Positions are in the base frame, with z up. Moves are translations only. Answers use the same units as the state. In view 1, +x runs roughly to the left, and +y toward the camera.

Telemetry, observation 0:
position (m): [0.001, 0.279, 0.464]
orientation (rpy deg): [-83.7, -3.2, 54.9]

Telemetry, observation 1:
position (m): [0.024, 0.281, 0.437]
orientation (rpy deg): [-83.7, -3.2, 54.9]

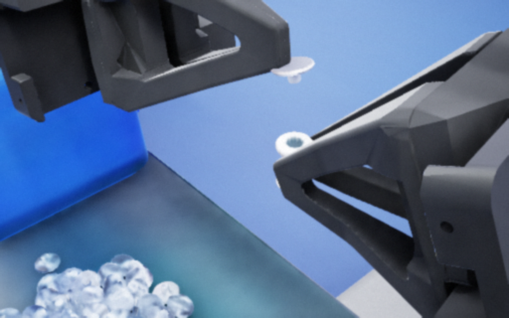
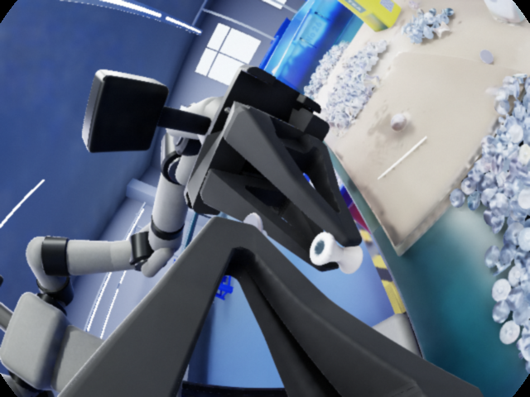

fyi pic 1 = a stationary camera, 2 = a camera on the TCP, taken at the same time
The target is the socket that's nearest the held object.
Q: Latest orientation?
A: [-83.7, -3.2, 54.9]
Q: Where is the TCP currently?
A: [0.024, 0.281, 0.437]
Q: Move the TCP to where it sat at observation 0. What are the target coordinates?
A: [0.001, 0.279, 0.464]
